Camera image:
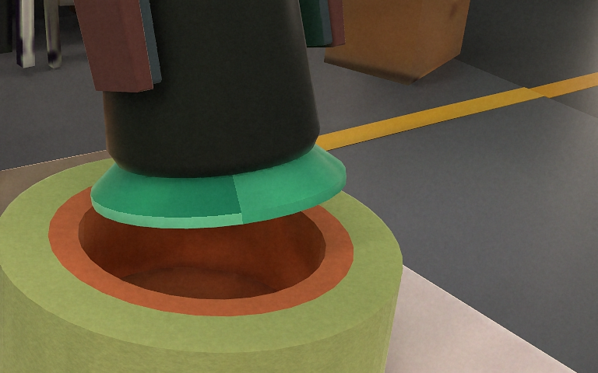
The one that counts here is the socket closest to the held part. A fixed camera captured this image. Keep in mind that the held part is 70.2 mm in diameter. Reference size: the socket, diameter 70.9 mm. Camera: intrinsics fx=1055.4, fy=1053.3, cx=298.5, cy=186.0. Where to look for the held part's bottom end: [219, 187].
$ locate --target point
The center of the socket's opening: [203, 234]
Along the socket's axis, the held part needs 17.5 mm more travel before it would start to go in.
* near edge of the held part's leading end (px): [212, 228]
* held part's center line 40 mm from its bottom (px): [205, 44]
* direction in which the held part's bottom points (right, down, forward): [0.07, 0.96, 0.28]
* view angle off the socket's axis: 62°
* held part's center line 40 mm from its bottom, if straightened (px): [232, 50]
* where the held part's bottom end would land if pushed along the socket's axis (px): [214, 242]

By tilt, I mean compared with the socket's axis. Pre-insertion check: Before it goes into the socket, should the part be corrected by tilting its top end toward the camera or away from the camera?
Its top end should be tilted 9° toward the camera.

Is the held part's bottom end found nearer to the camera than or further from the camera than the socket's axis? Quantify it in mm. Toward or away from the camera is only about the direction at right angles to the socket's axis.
nearer, 4.2 mm

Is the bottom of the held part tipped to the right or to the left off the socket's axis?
right

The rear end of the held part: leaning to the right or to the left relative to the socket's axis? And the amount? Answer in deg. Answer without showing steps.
left, 10°
